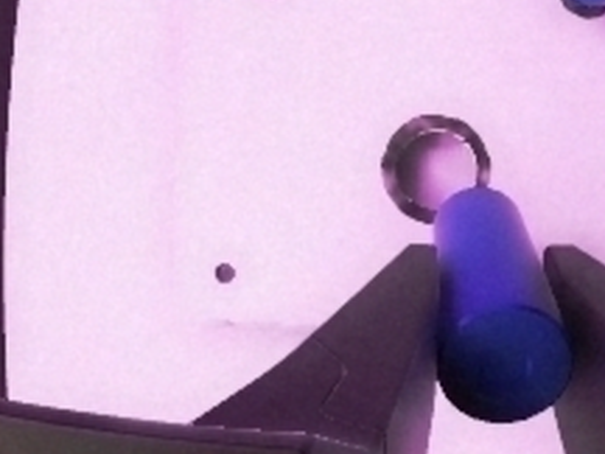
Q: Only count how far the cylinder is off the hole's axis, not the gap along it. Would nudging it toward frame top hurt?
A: No
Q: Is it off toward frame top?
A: No
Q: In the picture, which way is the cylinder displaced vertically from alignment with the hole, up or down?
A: Down
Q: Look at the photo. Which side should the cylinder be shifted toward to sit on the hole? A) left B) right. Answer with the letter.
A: A
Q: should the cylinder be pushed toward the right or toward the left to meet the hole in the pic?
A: toward the left
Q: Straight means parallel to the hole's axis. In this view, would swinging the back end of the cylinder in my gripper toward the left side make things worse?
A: No
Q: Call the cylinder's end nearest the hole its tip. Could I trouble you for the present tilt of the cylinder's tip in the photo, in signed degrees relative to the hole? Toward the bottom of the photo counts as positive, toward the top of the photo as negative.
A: -16°
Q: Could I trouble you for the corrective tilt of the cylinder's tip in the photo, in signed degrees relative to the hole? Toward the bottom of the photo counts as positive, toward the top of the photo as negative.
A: +16°
